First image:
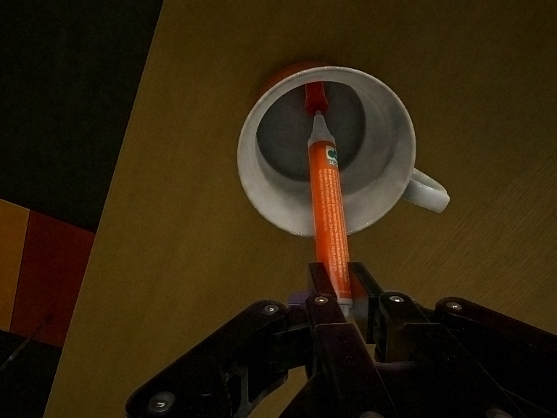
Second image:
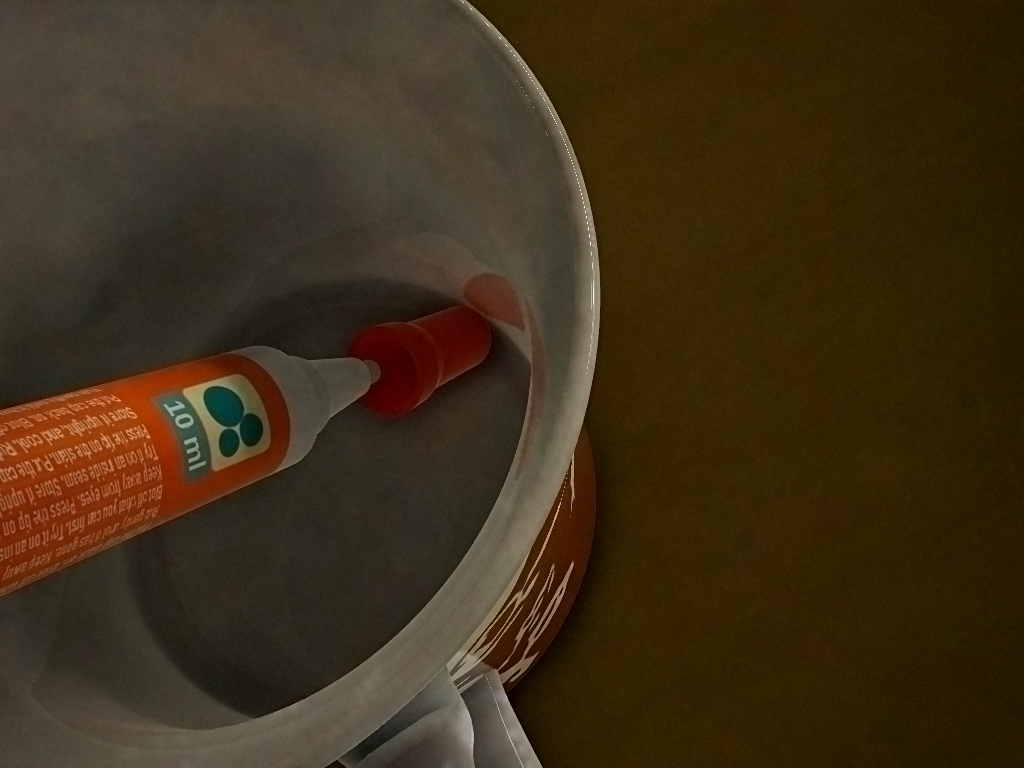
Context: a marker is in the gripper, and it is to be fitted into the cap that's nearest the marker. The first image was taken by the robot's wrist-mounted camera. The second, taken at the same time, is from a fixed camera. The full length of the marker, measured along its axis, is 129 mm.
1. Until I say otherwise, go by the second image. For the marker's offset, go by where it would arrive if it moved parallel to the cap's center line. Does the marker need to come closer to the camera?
No.
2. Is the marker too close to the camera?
Yes.
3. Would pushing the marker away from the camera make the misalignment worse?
No
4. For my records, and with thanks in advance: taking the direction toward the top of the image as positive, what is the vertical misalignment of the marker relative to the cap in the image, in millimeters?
+1 mm
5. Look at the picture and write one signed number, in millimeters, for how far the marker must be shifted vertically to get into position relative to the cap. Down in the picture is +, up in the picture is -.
+1 mm
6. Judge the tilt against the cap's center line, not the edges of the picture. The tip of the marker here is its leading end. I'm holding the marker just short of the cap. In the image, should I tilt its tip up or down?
Up
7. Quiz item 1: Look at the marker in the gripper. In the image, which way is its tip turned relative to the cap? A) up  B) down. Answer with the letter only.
B
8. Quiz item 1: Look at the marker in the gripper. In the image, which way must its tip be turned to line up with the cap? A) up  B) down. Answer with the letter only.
A
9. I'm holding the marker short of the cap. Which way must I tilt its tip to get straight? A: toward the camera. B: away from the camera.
A
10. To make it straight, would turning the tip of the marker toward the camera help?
Yes
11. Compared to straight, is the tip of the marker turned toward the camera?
No
